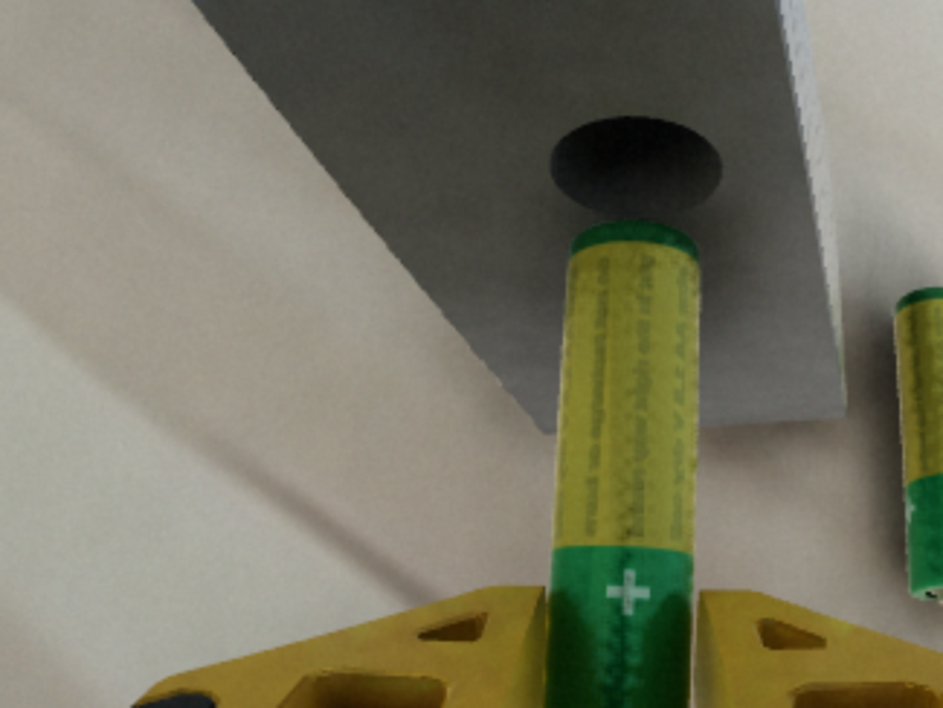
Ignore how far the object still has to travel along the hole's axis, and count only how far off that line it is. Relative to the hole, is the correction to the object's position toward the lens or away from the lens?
Toward the lens
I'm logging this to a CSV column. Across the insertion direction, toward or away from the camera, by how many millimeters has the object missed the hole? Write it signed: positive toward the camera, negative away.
-9.4
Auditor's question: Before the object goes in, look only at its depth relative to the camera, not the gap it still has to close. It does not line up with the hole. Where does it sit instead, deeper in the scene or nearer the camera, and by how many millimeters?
Deeper in the scene, 9.4 mm
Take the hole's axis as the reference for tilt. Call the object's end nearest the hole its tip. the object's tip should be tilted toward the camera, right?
no
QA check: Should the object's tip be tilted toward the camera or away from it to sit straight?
The tip should be tilted 7.3° away from the camera.
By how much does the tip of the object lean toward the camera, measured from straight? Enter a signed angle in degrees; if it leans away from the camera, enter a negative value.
7.3°
